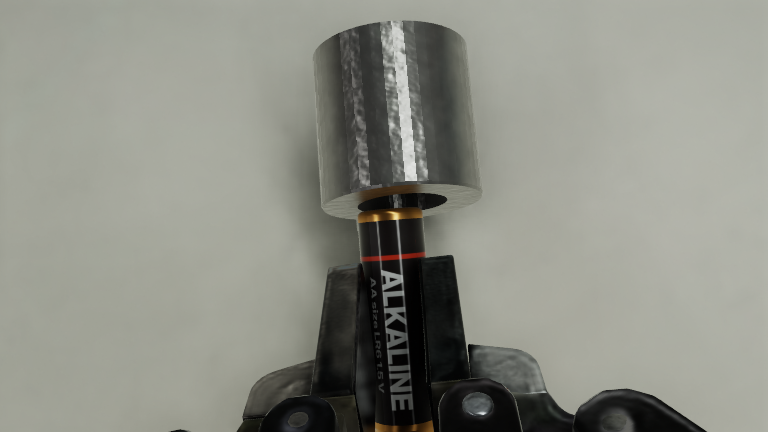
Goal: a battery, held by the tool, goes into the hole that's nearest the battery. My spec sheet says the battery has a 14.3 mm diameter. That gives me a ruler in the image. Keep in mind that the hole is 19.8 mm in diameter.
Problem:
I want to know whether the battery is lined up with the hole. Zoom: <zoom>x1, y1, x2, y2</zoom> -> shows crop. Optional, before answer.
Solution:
<zoom>250, 112, 570, 432</zoom>
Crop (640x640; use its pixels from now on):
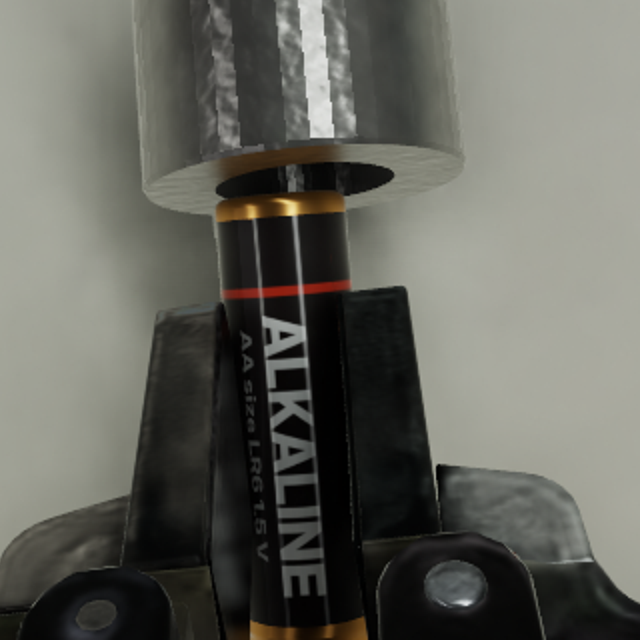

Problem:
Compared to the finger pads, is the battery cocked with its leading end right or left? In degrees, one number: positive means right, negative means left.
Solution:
3

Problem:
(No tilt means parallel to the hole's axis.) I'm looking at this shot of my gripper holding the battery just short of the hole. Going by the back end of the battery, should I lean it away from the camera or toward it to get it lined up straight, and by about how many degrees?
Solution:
Toward the camera, 10°

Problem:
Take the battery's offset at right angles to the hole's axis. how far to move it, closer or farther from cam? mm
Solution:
farther, 1.7 mm

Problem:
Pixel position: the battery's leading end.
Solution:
(279, 195)

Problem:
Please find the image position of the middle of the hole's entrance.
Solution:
(304, 183)

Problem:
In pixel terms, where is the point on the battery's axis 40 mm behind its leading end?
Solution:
(309, 570)

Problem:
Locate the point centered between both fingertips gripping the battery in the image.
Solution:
(289, 378)

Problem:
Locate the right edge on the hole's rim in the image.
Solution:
(395, 176)

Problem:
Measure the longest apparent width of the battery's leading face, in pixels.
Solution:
131 px

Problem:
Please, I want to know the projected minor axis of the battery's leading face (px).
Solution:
5 px

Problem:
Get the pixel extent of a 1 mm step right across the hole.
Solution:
9.2

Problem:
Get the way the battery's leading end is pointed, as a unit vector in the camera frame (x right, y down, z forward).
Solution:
[-0.08, -1.00, 0.03]

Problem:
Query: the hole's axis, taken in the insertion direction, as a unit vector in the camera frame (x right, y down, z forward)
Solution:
[-0.08, -0.98, 0.19]

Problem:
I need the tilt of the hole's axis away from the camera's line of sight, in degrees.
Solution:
78°

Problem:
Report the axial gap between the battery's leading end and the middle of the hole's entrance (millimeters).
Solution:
1.4 mm

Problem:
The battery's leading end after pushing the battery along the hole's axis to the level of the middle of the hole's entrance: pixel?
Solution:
(278, 182)
